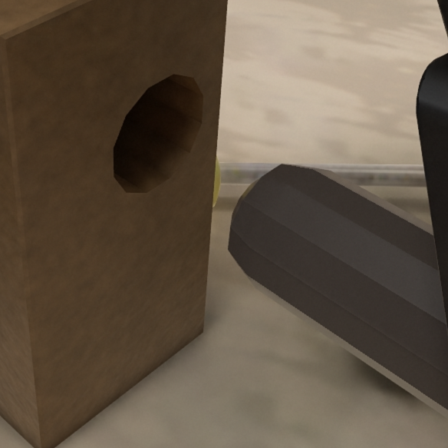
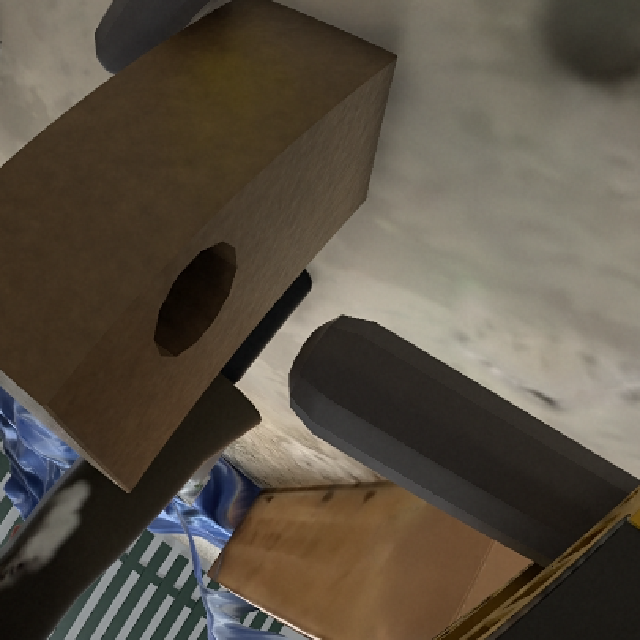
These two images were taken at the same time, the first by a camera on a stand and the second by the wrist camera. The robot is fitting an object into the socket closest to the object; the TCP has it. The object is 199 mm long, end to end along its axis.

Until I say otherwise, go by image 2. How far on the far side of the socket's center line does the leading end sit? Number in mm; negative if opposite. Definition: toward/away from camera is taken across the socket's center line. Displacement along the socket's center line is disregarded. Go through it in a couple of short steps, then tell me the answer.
Image 2: leading end at (305, 353), socket at (197, 300)
Image 1: leading end at (251, 206), socket at (159, 135)
Let g be the gap along the axis, d the offset away from image 2's camera, and s the offset downward in image 2
s ≈ -2.6 mm
In image 2 it looks 22.3 mm out along the axis: 0.91 g + 0.43 d + 0.01 s = 22.3
In image 1 it looks 3.0 mm across the axis (down is positive): 0.92 d - 0.4 s = 3.0
Solving: g = 23.5 mm, d = 2.1 mm
Final answer: +2.1
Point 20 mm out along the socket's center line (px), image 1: (240, 180)
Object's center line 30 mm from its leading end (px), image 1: (399, 293)
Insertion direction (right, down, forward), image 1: [-0.67, -0.44, 0.60]
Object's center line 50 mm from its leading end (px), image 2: (537, 489)
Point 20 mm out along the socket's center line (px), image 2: (279, 353)
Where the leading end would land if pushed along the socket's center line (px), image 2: (208, 292)
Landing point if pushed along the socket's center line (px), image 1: (155, 151)
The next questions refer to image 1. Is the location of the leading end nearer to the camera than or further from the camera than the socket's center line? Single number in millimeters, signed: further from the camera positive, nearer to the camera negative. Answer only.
+1.5
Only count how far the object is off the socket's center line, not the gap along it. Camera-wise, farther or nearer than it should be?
Farther
